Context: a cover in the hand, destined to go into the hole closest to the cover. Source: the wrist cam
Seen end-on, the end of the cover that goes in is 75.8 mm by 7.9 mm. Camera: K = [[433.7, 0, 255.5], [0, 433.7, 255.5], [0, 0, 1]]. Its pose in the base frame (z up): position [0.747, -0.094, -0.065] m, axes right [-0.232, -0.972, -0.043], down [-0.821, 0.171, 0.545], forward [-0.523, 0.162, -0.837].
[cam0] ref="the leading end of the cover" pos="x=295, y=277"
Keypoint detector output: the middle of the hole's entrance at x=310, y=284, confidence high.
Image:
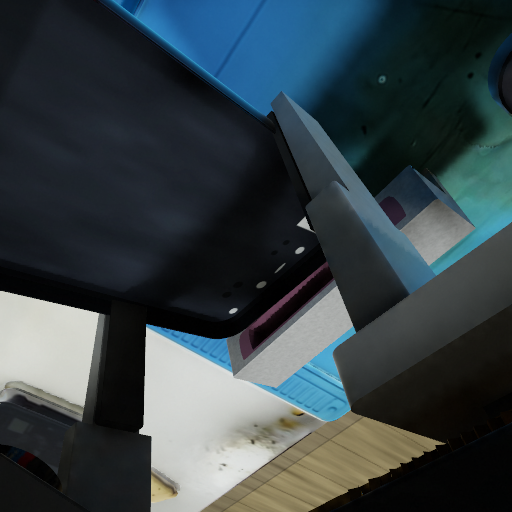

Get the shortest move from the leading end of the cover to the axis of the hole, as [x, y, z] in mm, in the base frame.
[-2.0, 7.8, -9.8]

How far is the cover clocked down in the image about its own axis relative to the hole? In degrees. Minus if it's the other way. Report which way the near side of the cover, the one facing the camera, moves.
1

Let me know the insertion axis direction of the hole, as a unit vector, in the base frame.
[-0.74, -0.59, -0.32]

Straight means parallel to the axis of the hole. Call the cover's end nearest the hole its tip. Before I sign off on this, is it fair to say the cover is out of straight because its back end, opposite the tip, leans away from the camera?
No

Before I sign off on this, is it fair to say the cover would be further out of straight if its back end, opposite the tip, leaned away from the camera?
No

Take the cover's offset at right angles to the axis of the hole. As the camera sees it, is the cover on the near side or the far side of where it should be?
the near side

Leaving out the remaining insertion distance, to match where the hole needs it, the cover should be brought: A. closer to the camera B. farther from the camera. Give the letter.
B

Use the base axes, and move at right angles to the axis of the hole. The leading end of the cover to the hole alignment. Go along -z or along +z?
-z

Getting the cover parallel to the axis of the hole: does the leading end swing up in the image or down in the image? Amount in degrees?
0 deg
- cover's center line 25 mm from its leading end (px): x=245, y=256
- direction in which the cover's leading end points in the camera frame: [0.69, 0.30, 0.66]
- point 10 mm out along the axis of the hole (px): x=292, y=276
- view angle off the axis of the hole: 48 deg
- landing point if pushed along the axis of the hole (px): x=331, y=292
